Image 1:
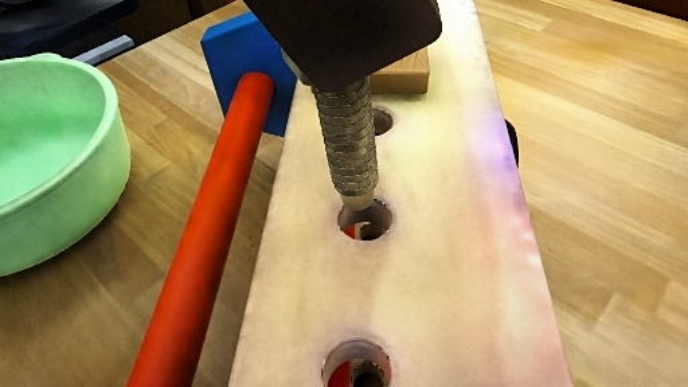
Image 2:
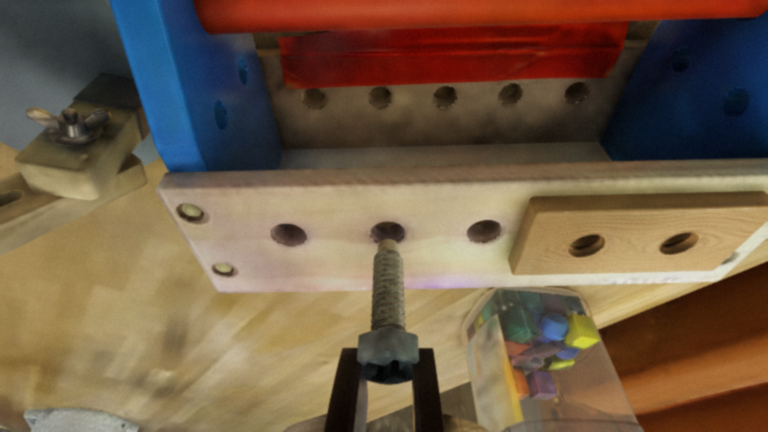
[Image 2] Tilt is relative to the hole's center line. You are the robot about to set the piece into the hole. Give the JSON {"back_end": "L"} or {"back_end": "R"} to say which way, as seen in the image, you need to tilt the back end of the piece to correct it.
{"back_end": "R"}
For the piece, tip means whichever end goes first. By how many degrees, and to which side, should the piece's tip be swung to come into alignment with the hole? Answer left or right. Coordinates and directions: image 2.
2 degrees, left
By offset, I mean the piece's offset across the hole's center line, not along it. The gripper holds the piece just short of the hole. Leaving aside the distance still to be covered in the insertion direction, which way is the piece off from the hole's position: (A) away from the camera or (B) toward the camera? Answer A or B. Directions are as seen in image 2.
B
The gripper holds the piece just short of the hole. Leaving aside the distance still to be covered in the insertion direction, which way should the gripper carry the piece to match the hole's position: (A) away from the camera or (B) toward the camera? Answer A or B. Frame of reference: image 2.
A
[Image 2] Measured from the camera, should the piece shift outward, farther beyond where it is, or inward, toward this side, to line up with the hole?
Outward
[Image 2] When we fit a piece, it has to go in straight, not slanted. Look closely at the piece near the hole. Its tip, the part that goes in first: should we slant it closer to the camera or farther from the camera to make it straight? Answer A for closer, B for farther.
A
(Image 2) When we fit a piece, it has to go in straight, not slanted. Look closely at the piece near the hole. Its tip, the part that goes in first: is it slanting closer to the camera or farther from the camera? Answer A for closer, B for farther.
B
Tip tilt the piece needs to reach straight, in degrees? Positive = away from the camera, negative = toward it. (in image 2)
-4°
